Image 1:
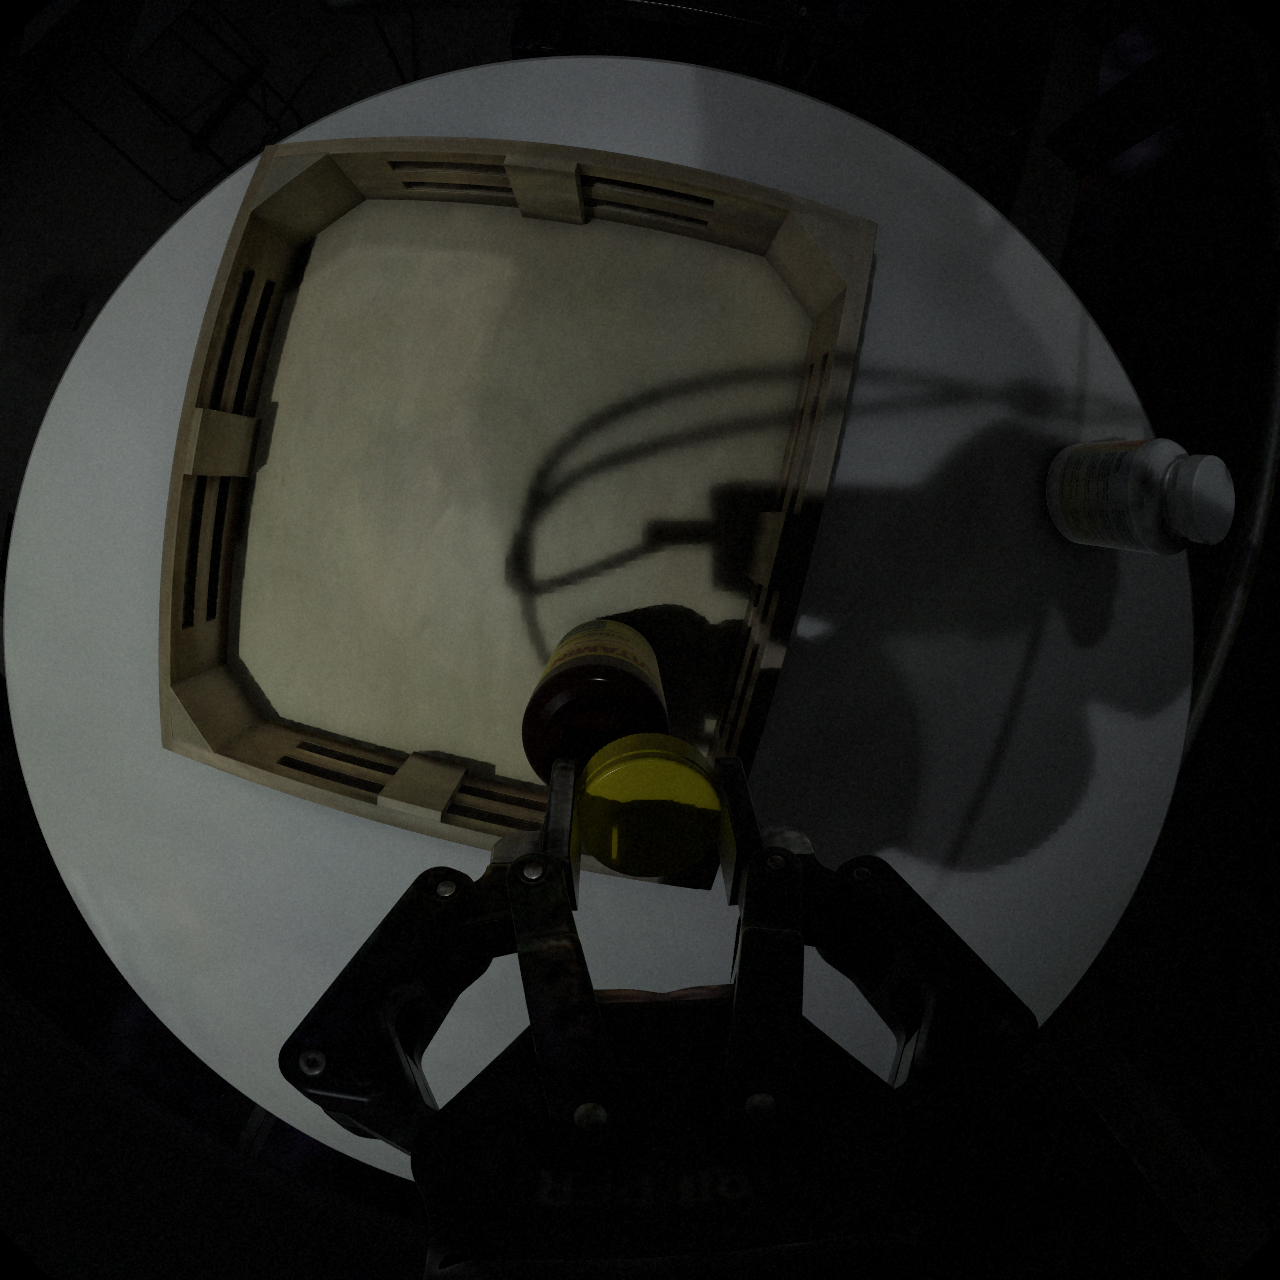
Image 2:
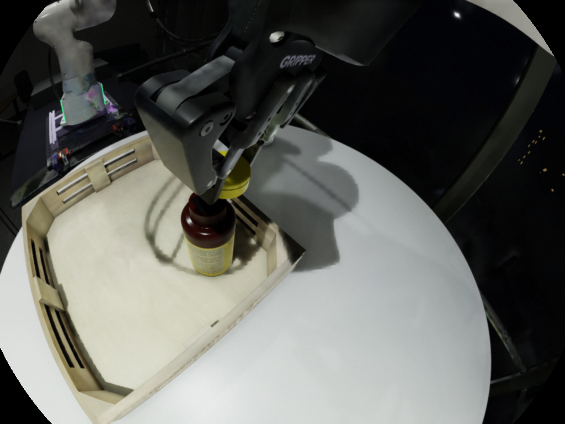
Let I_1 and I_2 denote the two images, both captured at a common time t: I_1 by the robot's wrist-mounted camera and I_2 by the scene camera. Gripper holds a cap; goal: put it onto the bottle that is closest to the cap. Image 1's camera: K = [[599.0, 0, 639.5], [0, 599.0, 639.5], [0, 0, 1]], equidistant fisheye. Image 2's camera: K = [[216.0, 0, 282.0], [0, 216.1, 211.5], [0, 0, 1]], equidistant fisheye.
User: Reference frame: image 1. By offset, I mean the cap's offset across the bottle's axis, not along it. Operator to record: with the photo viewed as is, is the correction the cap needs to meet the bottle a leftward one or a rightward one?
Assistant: Leftward
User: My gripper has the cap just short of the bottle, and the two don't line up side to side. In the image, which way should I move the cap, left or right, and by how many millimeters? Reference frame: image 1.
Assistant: Left, 16.5 mm
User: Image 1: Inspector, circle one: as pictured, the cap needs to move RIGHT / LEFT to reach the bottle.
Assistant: Left
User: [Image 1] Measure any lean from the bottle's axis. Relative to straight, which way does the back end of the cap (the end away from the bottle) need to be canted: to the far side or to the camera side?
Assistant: Camera side
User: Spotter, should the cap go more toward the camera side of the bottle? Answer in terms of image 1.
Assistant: Yes
